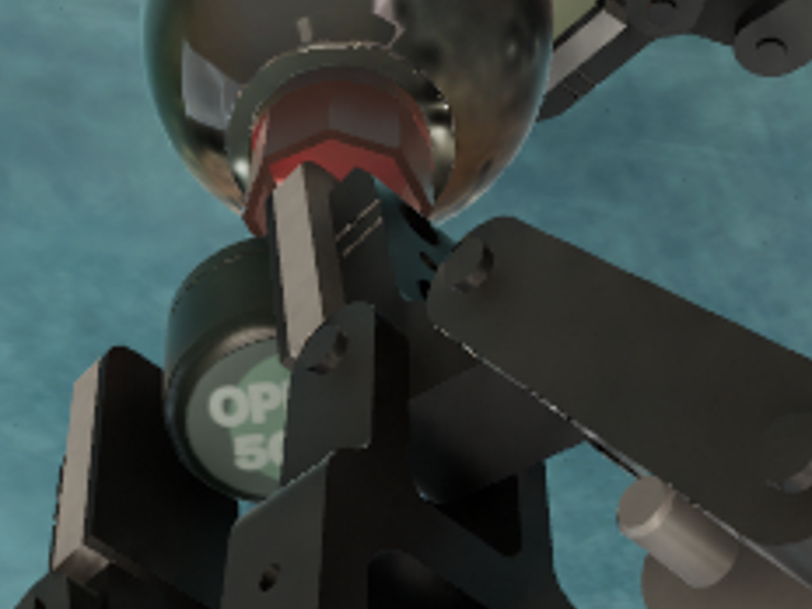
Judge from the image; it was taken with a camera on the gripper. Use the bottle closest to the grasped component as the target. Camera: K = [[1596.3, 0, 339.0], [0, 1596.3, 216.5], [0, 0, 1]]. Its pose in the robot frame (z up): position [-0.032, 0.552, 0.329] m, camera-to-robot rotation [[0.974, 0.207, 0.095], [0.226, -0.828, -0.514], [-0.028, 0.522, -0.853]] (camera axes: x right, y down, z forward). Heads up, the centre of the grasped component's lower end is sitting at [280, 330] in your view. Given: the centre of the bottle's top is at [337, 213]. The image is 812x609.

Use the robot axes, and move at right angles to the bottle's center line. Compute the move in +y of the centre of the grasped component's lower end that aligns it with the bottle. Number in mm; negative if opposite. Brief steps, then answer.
Move right ≈ 6.1 mm, along [0.99, 0.15, 0.00]
Move away from the camera ≈ -13.5 mm, along [0.15, -0.99, 0.00]
y: 6.1 × 0.15 + -13.5 × -0.99 = 14.3 mm
So: +14.3

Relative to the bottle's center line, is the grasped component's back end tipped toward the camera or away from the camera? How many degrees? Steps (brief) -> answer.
Leading end at [280, 330]
10 mm back along its center line: [284, 376]
If it were straight, that would be at [275, 377]
The difference has a component of 1.3 px toward the camera
At about 6.44 px/mm, that's 1.3 / 6.44 = 0.2 mm
Its back end leans asin(0.2 / 10) = 1° that way, so its leading end points away from the camera
So: Toward, 1°

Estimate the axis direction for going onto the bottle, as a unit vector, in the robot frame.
[0.00, 0.00, -1.00]

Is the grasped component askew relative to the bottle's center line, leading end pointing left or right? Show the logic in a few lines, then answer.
Leading end at [280, 330]
10 mm back along its center line: [284, 376]
If it were straight, that would be at [275, 377]
The difference has a component of 8.6 px right
At about 8.06 px/mm, that's 8.6 / 8.06 = 1.1 mm
Its back end leans asin(1.1 / 10) = 6° that way, so its leading end points left
So: Left

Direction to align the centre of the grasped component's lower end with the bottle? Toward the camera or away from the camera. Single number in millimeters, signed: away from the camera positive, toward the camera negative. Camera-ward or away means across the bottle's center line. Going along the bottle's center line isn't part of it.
-13.5

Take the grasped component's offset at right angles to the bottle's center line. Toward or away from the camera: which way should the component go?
Toward the camera

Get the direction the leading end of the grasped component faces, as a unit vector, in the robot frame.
[-0.10, -0.04, -0.99]

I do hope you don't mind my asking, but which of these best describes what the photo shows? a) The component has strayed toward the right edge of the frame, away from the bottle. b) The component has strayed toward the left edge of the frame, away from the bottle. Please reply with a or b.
b

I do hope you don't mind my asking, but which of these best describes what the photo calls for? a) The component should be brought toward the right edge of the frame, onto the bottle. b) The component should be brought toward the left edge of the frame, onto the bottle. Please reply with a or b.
a
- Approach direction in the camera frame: [0.03, -0.52, 0.85]
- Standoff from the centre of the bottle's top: 7.9 mm
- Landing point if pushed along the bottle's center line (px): [283, 295]
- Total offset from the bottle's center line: 14.8 mm
